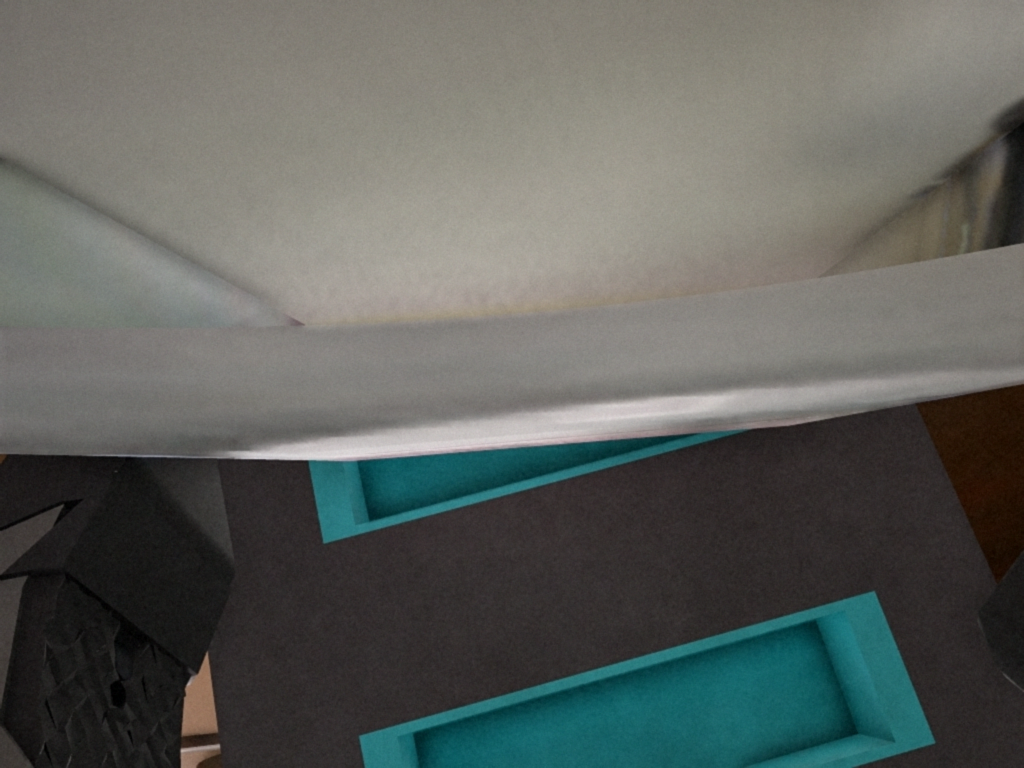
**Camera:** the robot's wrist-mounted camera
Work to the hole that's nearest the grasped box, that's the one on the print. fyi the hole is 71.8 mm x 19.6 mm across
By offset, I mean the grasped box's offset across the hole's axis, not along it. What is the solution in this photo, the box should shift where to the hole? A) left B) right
A
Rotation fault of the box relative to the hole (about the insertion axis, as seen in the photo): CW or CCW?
CW
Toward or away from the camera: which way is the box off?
Away from the camera
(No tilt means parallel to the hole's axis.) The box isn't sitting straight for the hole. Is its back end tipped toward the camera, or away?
Toward
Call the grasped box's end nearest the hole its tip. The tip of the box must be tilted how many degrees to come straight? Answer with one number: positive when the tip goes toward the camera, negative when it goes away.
+13°
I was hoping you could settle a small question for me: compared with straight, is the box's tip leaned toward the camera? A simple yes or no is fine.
No
